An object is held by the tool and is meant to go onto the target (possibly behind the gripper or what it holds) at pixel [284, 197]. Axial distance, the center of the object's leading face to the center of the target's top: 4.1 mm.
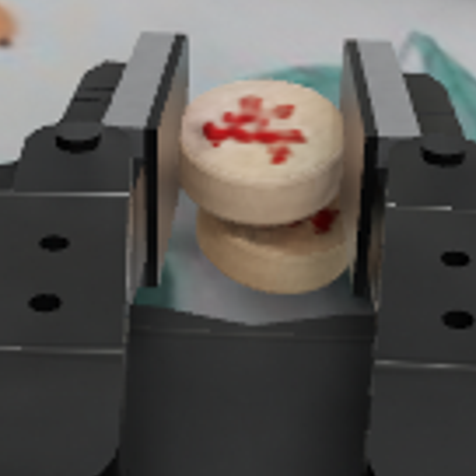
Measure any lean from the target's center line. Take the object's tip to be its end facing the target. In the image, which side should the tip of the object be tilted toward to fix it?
Left
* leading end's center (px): (260, 174)
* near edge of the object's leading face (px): (246, 229)
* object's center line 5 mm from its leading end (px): (261, 148)
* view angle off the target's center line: 50°
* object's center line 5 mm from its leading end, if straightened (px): (266, 148)
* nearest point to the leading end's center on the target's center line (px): (289, 177)
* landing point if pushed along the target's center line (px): (256, 194)
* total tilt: 9°
